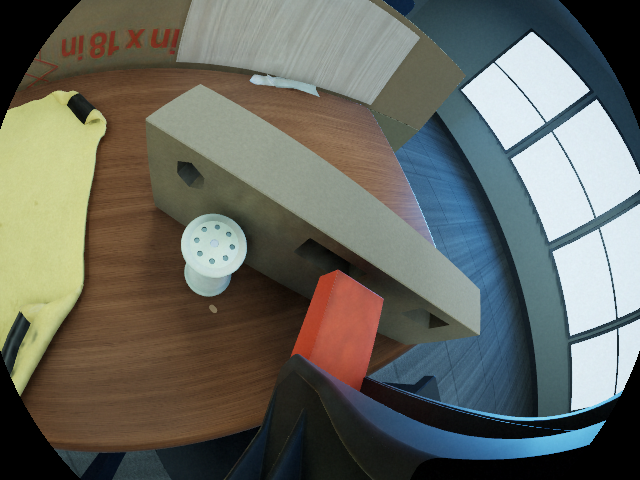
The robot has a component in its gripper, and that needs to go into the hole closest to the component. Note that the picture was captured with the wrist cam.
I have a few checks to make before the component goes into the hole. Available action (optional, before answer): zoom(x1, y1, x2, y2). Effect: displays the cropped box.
zoom(290, 180, 500, 390)
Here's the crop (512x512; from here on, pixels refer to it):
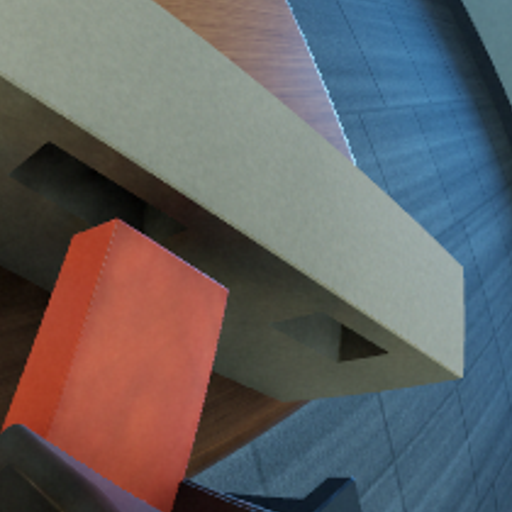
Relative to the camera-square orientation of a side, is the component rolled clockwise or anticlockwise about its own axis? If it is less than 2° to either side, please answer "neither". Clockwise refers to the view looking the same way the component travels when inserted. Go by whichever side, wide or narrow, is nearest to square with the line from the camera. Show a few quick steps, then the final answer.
Across its leading end, its midline runs from [94, 225] to [204, 294]
Square to the camera, that would run from [79, 242] to [227, 281]
So it's rolled about 36° clockwise
Final answer: clockwise
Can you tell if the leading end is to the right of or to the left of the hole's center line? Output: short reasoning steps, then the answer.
Leading end at [153, 262], hole at [97, 202]
Gap along the axis ≈ 9.7 mm
Pushed straight in, it lands at [164, 218]
Its miss has a component of 69.7 px to the right
Scale that way ≈ 5.2 px/mm
Offset = 69.7 / 5.2 = 13.4 mm
Final answer: right
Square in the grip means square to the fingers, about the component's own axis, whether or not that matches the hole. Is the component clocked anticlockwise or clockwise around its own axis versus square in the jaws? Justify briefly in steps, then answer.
Across its leading end, its midline runs from [94, 225] to [204, 294]
Square in the fingers, that would run from [89, 227] to [210, 293]
So it's rolled about 7° clockwise
Final answer: clockwise
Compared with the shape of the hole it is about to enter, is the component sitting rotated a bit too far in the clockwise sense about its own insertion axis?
Yes
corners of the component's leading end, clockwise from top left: [72, 234], [117, 215], [230, 289], [181, 299]
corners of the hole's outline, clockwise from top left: [7, 174], [48, 140], [189, 228], [135, 250]
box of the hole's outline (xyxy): [7, 140, 189, 250]
